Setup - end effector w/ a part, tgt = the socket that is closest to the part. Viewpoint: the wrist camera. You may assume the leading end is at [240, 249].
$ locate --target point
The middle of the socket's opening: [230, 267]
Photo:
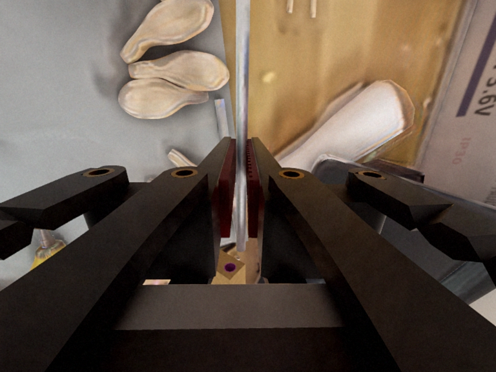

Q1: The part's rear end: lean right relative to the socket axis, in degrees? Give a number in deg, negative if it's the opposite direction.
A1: +1
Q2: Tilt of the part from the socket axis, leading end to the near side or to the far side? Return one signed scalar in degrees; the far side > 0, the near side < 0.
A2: -5
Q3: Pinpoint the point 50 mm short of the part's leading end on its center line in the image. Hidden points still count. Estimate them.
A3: [241, 184]
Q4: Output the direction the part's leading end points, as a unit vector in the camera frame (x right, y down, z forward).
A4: [-0.02, 0.94, 0.33]
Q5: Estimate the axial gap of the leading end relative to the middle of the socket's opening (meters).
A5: 0.0176 m
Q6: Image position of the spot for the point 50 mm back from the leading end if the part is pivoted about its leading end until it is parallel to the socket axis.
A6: [240, 186]
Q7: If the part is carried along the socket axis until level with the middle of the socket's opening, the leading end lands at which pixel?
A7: [241, 267]
